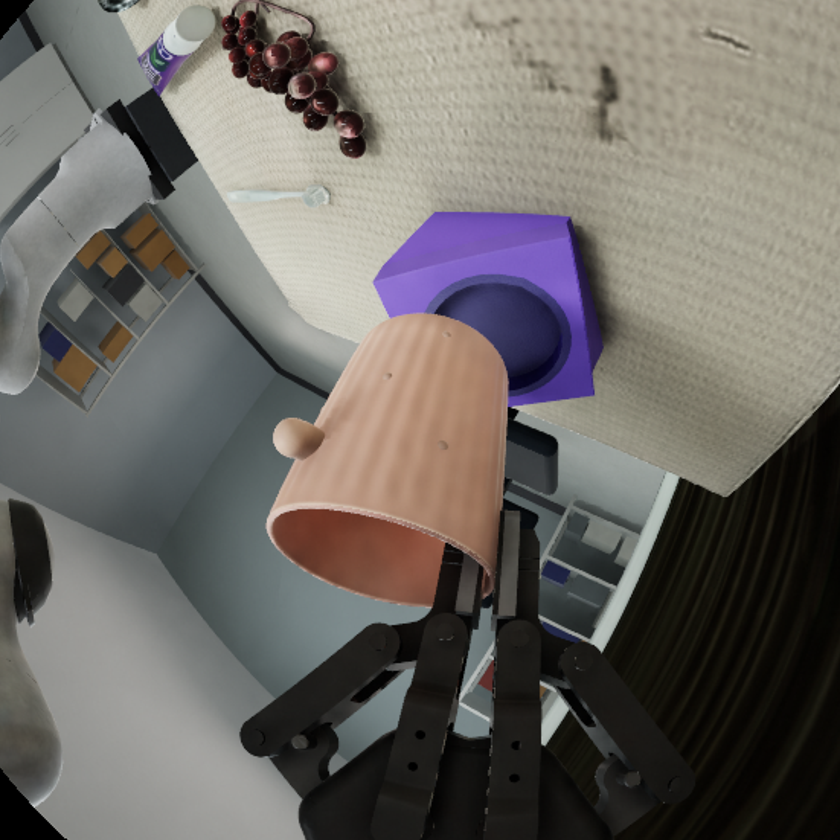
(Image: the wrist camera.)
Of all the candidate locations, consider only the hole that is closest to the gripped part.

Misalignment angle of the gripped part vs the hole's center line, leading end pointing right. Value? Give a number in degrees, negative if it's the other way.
1

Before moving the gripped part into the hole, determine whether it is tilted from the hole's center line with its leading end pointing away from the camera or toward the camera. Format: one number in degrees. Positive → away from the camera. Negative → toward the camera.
1

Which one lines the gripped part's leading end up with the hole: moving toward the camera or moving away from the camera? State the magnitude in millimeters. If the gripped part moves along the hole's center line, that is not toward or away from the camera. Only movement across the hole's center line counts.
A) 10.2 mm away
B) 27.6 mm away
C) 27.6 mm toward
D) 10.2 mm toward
A

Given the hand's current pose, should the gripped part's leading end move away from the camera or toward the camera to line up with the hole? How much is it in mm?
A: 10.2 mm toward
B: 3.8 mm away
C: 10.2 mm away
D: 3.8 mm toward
C

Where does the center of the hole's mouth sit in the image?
x=494, y=341

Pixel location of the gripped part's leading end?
x=430, y=377

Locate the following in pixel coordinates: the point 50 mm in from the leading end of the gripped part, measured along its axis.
x=406, y=460

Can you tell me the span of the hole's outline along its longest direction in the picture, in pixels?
135 px

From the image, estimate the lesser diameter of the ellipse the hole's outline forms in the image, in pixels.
108 px

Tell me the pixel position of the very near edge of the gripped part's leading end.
x=438, y=313

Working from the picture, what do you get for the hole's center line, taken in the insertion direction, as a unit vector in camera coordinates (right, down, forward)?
[0.12, -0.70, 0.70]

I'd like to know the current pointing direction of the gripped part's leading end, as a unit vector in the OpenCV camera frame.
[0.13, -0.69, 0.71]

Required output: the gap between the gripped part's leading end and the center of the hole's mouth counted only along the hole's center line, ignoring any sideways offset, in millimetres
52.4 mm

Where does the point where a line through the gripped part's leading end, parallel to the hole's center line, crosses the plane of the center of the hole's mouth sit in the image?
x=447, y=318

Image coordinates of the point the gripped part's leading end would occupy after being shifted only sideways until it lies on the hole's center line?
x=487, y=404

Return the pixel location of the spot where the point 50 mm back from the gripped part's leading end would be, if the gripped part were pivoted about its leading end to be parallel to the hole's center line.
x=408, y=461
